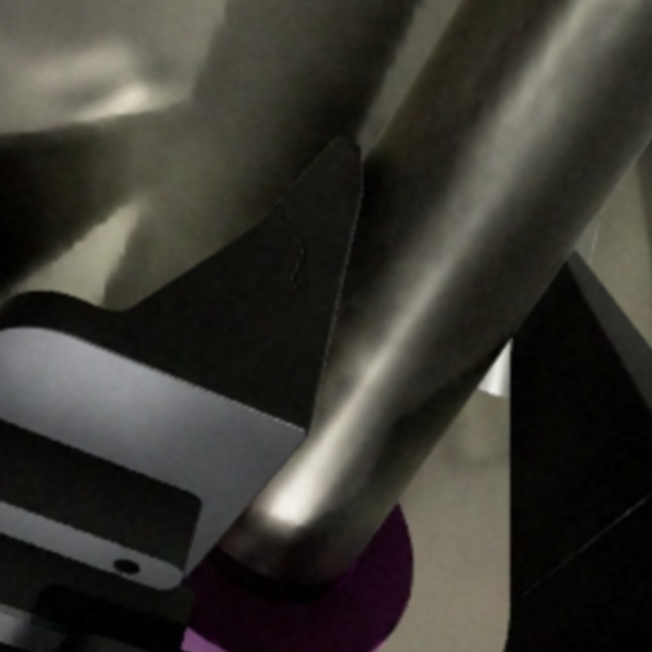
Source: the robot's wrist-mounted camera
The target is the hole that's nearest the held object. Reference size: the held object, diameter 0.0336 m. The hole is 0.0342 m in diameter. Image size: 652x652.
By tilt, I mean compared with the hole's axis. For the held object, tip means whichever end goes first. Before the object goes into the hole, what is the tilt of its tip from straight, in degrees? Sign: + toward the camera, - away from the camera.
+3°
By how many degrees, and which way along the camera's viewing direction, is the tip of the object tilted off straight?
3° toward the camera
